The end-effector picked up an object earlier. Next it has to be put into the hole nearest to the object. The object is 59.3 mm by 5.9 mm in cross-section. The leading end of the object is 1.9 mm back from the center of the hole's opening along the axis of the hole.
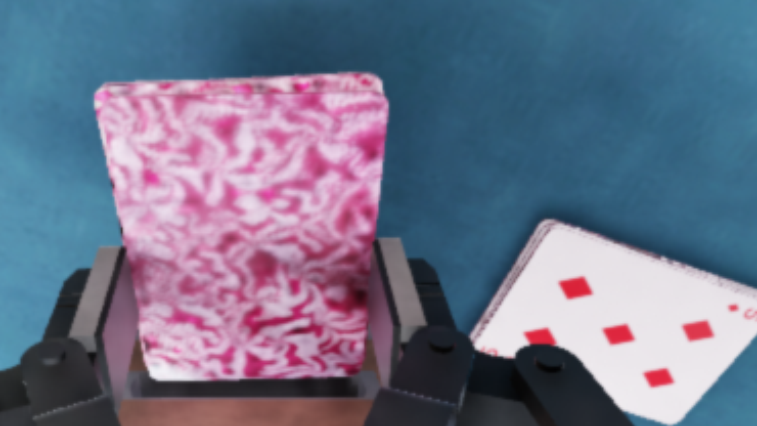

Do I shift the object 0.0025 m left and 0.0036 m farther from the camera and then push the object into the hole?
Not yet. That move goes the wrong way. Swing the object's rear end 11 deg farther from the camera, pivoting on its leading end. Move the object 0.0025 m left and 0.0036 m closer to the camera. Then guide it straight in.
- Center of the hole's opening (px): [247, 385]
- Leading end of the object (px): [256, 370]
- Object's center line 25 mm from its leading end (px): [252, 307]
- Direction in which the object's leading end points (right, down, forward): [0.02, 0.73, 0.68]
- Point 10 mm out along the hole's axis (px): [246, 356]
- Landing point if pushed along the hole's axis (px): [256, 376]
